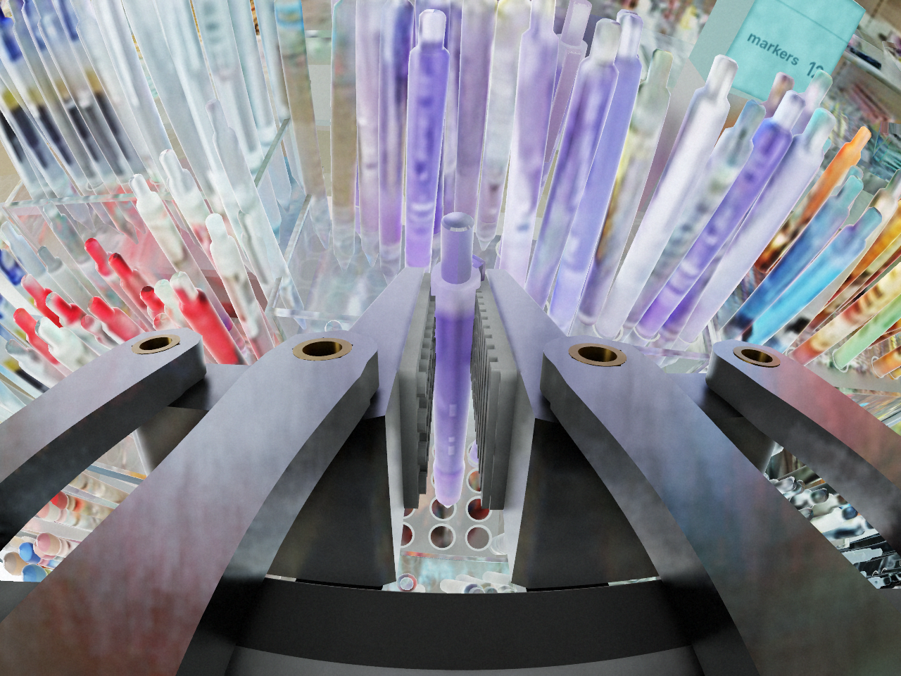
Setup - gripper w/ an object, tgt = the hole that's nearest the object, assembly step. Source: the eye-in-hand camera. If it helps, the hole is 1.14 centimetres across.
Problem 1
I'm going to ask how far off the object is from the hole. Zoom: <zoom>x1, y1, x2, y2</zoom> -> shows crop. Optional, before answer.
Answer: <zoom>390, 470, 490, 570</zoom>
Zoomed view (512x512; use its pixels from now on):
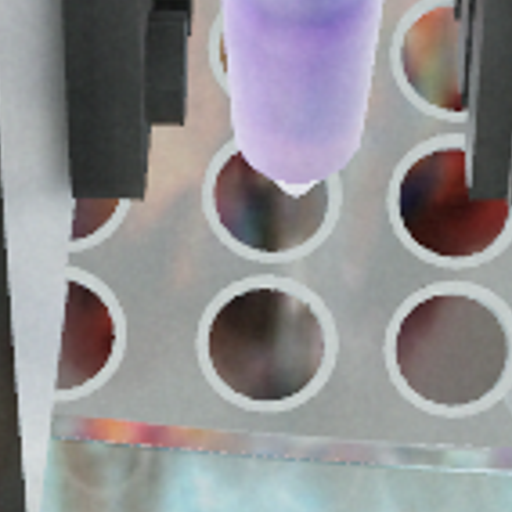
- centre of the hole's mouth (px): (272, 194)
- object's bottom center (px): (295, 189)
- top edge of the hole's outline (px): (272, 137)
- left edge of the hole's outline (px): (213, 193)
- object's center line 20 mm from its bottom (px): (298, 105)
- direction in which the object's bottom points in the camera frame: [-0.02, 0.65, 0.76]
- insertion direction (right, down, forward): [-0.08, 0.46, 0.88]
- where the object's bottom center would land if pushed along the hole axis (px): (272, 226)
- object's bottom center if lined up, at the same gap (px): (295, 152)
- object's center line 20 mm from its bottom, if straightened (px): (314, 159)
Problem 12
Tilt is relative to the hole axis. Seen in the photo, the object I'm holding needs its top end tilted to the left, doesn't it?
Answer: No
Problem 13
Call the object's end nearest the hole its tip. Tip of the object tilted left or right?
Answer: Right
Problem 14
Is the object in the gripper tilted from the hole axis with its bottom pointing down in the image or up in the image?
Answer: down
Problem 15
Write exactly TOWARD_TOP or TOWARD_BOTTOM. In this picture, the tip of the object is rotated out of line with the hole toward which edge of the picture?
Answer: TOWARD_BOTTOM
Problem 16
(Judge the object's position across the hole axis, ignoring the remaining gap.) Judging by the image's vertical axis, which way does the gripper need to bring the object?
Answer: Up
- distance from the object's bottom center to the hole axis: 3.2 mm
